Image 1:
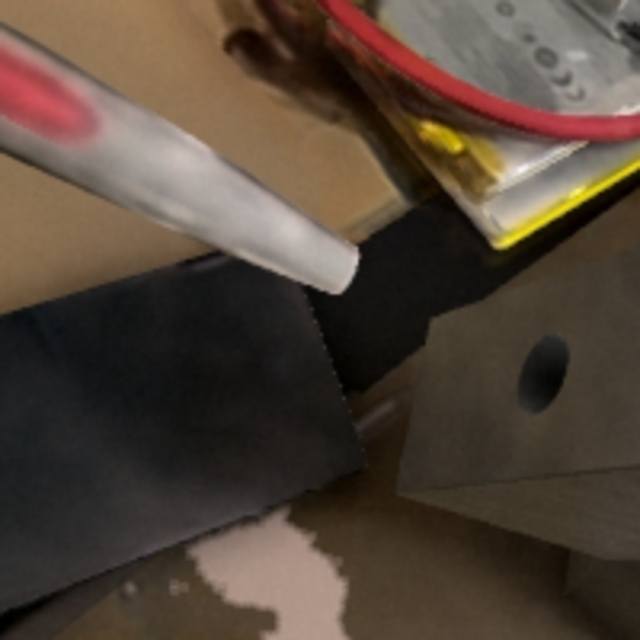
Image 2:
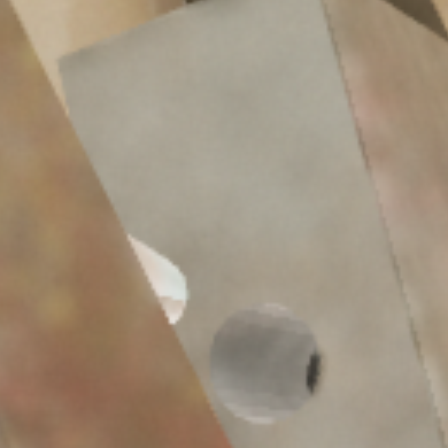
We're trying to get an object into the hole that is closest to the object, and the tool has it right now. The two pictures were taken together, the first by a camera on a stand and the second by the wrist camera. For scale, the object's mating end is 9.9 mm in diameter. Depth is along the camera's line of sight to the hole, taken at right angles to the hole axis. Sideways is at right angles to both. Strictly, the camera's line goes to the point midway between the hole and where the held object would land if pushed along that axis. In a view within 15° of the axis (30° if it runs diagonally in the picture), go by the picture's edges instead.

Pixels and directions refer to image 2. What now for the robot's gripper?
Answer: Tilt the object's rear end 4° farther from the camera, pivoting on its leading end. Move the object 4.0 mm down in the image and 1.7 mm farther from the camera. Then guide it straight in.
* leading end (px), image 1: [345, 271]
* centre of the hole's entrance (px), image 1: [542, 374]
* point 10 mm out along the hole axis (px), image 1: [478, 347]
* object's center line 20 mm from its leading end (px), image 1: [179, 183]
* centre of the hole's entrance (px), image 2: [263, 362]
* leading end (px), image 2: [151, 294]
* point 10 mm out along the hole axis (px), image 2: [217, 355]
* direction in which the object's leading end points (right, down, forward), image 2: [0.48, 0.15, 0.86]
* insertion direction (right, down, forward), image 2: [0.55, 0.15, 0.82]
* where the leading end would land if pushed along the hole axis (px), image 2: [288, 323]
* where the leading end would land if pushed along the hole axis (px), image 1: [534, 353]
